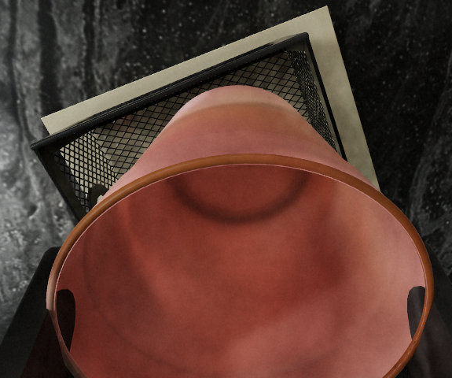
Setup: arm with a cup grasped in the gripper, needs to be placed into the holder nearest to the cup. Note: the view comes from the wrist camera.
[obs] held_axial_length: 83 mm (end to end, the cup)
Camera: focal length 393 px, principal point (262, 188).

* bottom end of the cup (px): (238, 158)
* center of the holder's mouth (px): (218, 203)
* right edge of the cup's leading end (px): (310, 157)
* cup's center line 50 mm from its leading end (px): (241, 234)
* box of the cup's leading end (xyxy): [164, 85, 310, 220]
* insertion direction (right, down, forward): [-0.09, -0.34, 0.94]
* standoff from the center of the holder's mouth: 5 mm
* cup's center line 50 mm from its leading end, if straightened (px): (244, 208)
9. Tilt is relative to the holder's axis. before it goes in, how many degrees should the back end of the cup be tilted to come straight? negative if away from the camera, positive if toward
+9°
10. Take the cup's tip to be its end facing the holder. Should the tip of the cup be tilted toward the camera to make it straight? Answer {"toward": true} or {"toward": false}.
{"toward": false}
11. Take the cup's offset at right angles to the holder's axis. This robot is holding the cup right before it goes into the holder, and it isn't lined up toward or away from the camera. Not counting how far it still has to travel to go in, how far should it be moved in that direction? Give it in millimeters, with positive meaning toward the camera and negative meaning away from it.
-20 mm
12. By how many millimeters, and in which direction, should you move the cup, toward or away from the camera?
20 mm away from the camera
